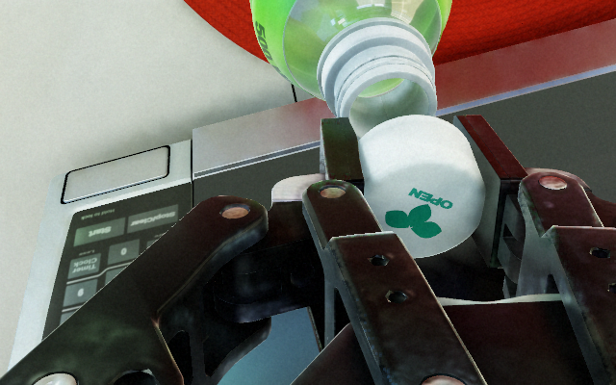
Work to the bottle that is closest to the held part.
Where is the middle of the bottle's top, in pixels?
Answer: [389, 112]
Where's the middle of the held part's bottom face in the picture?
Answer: [408, 165]
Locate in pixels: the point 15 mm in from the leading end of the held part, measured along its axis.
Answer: [419, 206]
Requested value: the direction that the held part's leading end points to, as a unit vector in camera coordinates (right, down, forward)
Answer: [-0.05, -0.63, 0.77]
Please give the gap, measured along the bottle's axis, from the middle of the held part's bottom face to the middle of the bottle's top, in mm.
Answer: 21 mm
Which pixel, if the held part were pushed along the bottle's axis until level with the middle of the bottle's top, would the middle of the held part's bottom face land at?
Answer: [390, 112]
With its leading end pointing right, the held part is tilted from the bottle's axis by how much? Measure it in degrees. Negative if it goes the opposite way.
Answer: 3
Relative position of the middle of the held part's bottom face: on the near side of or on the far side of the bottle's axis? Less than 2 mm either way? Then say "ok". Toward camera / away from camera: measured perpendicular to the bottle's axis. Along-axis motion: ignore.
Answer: ok
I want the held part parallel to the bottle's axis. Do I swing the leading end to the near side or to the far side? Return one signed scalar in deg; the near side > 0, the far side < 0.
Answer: 5
